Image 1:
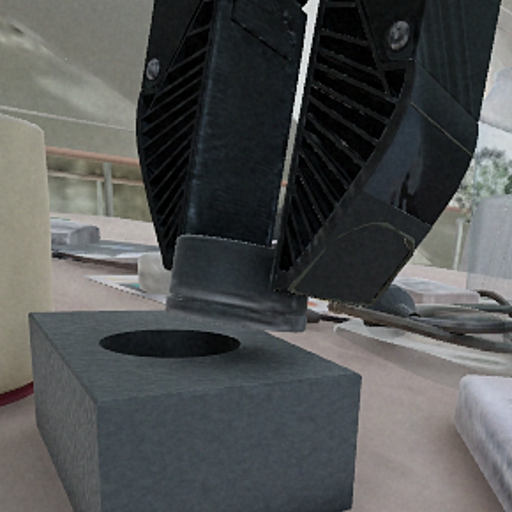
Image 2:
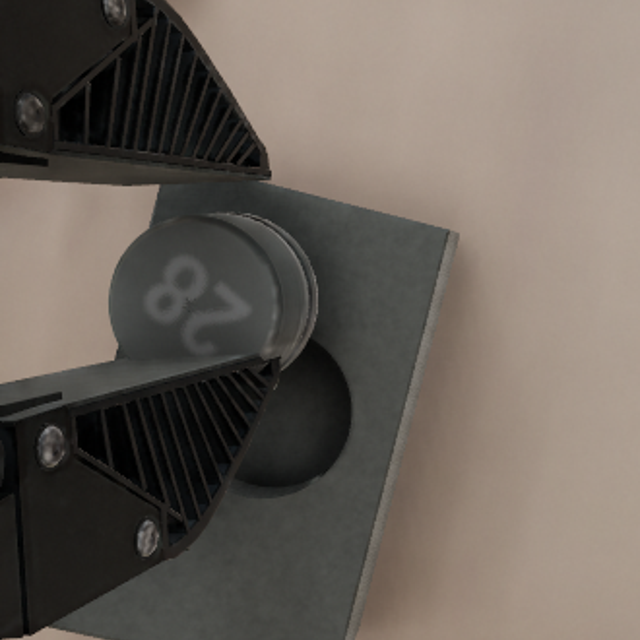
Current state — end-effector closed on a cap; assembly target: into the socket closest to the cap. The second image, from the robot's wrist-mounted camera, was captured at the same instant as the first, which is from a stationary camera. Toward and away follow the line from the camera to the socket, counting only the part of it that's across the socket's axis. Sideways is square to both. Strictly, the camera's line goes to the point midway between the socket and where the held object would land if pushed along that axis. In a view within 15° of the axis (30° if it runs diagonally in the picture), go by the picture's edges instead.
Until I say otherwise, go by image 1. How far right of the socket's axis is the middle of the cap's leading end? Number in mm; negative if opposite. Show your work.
Leading end at (237, 322), socket at (173, 342)
Gap along the axis ≈ 8.5 mm
Pushed straight in, it lands at (237, 358)
Its miss has a component of 63.9 px right
Scale that way ≈ 4.43 px/mm
Offset = 63.9 / 4.43 = 14.4 mm
So: 14.4

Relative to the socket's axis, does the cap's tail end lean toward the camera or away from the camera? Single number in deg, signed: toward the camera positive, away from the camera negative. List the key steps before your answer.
If it were straight, the cap would be seen about 79° from end-on
It's seen about 86° from end-on
Its tail end leans 86 - 79 = 7° away from the camera, so its leading end points toward the camera
So: -7

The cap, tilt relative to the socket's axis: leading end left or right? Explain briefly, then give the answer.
Leading end at (237, 322)
10 mm back along its center line: (243, 278)
If it were straight, that would be at (238, 278)
The difference has a component of 5.2 px right
At about 4.63 px/mm, that's 5.2 / 4.63 = 1.1 mm
Its tail end leans asin(1.1 / 10) = 6° that way, so its leading end points left
So: left

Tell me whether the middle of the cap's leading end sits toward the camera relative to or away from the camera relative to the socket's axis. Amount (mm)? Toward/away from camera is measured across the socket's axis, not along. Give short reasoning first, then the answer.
Image 1: leading end at (237, 322), socket at (173, 342)
Image 2: leading end at (235, 298), socket at (263, 411)
Let g be the gap along the axis, d the offset away from image 1's camera, and s the offset to the right in image 1
s ≈ 14.4 mm
In image 1 it looks 4.7 mm out along the axis: 0.98 g + 0.22 d - 0.01 s = 4.7
In image 2 it looks -5.7 mm out along the axis: 0.25 g + 0.87 d + 0.42 s = -5.7
Solving: g = 8.5 mm, d = -16.0 mm
So: toward, 16.0 mm
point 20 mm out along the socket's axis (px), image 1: (172, 261)
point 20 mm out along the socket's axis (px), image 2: (236, 427)
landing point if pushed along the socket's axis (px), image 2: (246, 297)
